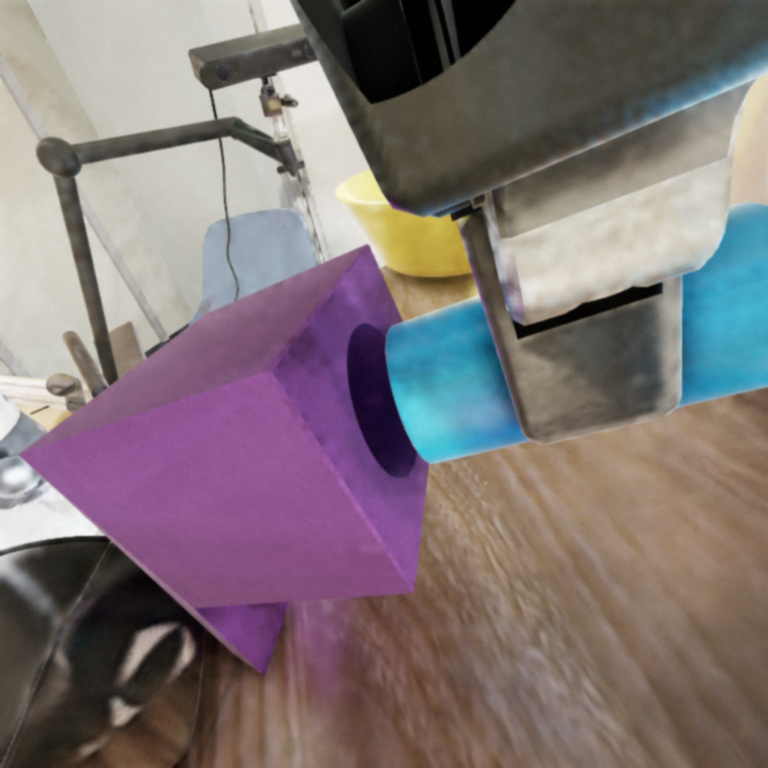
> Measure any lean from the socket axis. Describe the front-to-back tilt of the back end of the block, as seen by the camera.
Leaning away from the camera

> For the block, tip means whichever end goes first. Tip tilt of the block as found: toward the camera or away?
As found, the tip is tilted 3.6° toward the camera.

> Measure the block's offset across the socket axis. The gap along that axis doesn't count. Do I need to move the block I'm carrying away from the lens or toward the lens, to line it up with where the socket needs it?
I need to move it toward the lens.

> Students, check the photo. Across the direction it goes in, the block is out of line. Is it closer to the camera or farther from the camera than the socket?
Farther

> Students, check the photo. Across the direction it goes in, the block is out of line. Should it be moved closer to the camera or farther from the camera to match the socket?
Closer
